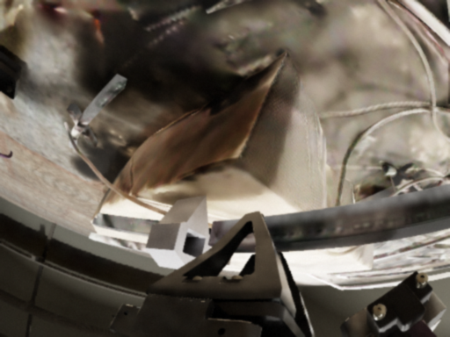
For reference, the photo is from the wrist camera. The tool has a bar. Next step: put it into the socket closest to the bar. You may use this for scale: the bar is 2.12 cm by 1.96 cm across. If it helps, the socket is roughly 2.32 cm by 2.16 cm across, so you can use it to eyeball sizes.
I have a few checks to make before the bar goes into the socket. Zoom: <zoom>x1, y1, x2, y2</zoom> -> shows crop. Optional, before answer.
<zoom>150, 137, 350, 337</zoom>
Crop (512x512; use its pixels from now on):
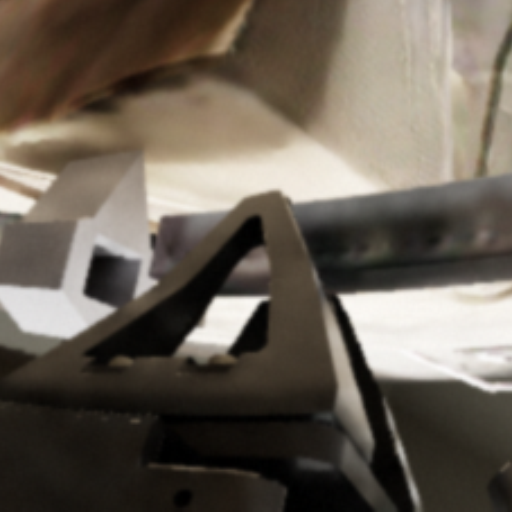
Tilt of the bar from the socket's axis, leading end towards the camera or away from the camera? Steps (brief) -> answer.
If it were straight, the bar would be seen about 50° from end-on
It's seen about 54° from end-on
Its rear end leans 54 - 50 = 4° away from the camera, so its leading end points towards the camera
=> towards
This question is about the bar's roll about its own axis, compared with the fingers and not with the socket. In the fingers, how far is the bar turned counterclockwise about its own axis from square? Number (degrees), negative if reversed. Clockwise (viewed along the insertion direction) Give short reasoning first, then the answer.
Across its leading end, its midline runs from (169, 288) to (181, 227)
Square in the fingers, that would run from (163, 282) to (187, 233)
So it's rolled about 21° counterclockwise
=> +21
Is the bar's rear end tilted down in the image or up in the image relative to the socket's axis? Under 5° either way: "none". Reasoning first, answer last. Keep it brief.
Leading end at (175, 257)
50 mm back along its center line: (334, 248)
If it were straight, that would be at (329, 249)
The difference has a component of 0.7 px up in the image
At about 3.89 px/mm, that's 0.7 / 3.89 = 0.2 mm
Its rear end leans asin(0.2 / 50) = 0° that way
=> none
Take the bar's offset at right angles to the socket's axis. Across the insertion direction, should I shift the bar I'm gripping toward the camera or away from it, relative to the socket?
I should shift it away from the camera.
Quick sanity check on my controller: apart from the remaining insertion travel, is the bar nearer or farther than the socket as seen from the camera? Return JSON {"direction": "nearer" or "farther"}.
{"direction": "nearer"}
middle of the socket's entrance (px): (114, 274)
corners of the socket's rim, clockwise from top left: (97, 233), (143, 255), (130, 314), (82, 295)
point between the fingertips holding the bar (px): (286, 241)
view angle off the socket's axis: 45°
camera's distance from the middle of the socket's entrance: 20.5 cm
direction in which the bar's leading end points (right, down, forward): [-0.82, 0.19, 0.54]
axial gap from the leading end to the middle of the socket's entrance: 30.5 mm
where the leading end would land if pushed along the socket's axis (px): (104, 258)
